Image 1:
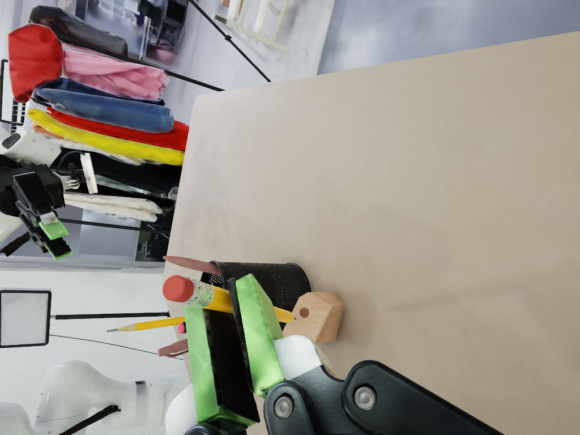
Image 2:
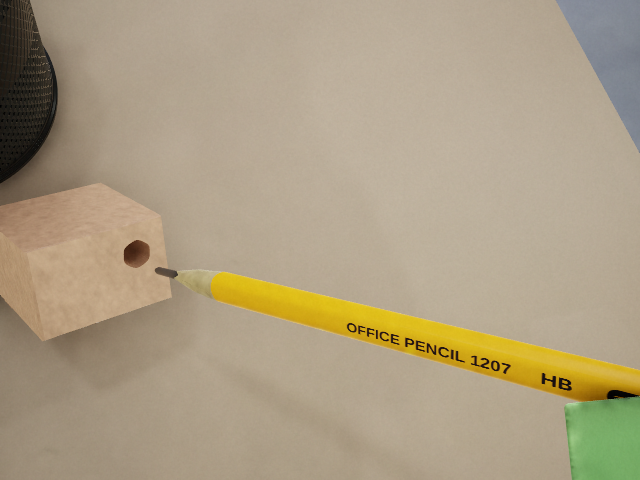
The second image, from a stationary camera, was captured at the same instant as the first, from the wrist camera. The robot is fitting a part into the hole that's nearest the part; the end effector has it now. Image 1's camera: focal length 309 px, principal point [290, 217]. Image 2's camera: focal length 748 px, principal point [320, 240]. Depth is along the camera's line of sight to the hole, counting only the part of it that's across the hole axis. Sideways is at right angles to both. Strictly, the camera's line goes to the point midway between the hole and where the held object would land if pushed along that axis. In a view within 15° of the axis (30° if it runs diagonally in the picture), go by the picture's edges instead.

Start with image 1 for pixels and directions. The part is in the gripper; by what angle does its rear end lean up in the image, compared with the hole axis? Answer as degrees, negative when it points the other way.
12
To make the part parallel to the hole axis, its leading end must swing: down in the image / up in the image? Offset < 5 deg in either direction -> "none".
Up
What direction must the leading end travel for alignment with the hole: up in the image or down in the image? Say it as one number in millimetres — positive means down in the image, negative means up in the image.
-1.7
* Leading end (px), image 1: [295, 318]
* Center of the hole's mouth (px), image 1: [304, 312]
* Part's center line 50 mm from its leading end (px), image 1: [278, 314]
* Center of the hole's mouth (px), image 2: [136, 254]
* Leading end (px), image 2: [155, 269]
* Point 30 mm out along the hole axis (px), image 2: [188, 288]
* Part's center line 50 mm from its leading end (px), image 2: [297, 306]
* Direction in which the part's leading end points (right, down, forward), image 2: [-0.75, -0.13, 0.65]
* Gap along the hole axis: 18.4 mm
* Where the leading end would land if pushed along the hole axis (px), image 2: [125, 249]
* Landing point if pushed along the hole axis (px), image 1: [300, 314]
